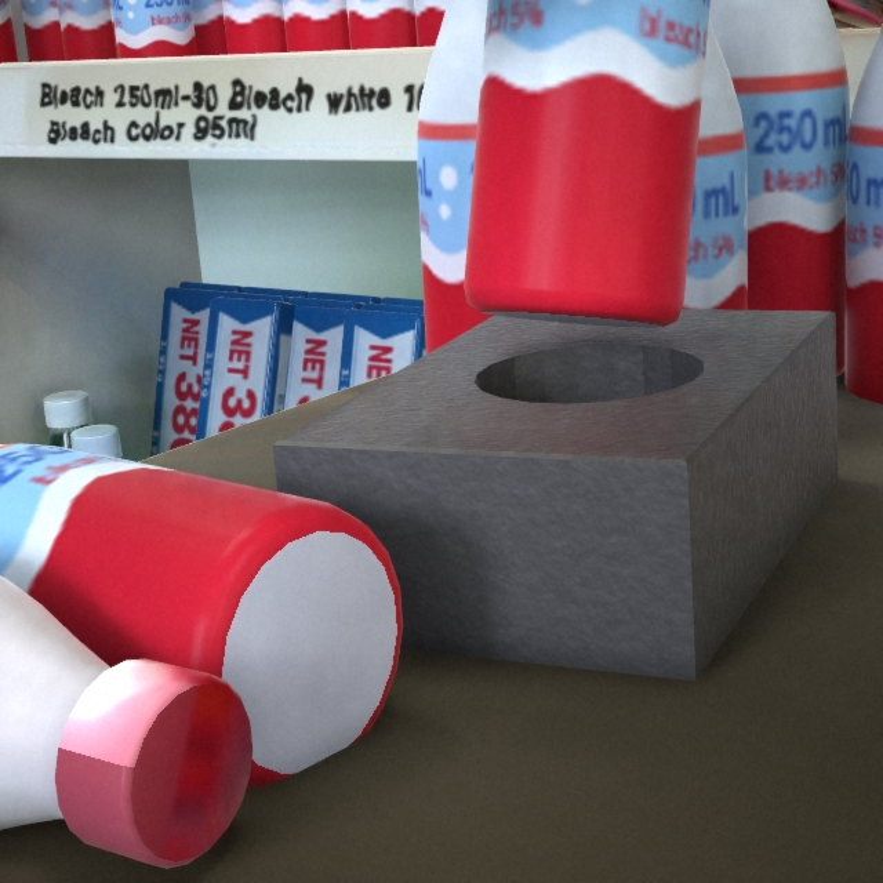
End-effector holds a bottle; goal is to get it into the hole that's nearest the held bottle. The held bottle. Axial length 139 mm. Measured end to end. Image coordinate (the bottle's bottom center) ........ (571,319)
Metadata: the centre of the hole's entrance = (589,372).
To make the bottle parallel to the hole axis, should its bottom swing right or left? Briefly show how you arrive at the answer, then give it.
Bottom at (571,319)
50 mm back along its center line: (592,76)
If it were straight, that would be at (557,73)
The difference has a component of 35.0 px right
At about 4.97 px/mm, that's 35.0 / 4.97 = 7.0 mm
Its rear end leans asin(7.0 / 50) = 8° that way, so its bottom points left
So: right
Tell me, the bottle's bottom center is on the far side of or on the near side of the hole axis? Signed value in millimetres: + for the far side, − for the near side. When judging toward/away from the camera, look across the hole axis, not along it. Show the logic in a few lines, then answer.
Bottom at (571,319), hole at (589,372)
Gap along the axis ≈ 8.3 mm
Pushed straight in, it lands at (574,358)
Its miss has a component of 14.4 px to the far side
Scale that way ≈ 1.16 px/mm
Offset = 14.4 / 1.16 = 12.4 mm
So: 12.4
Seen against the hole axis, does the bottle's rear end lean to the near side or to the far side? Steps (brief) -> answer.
If it were straight, the bottle would be seen about 78° from end-on
It's seen about 92° from end-on
Its rear end leans 92 - 78 = 14° to the far side, so its bottom points to the near side
So: far side
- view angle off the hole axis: 76 deg
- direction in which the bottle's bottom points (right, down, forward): [-0.08, 1.00, 0.03]
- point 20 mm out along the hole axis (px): (583,274)
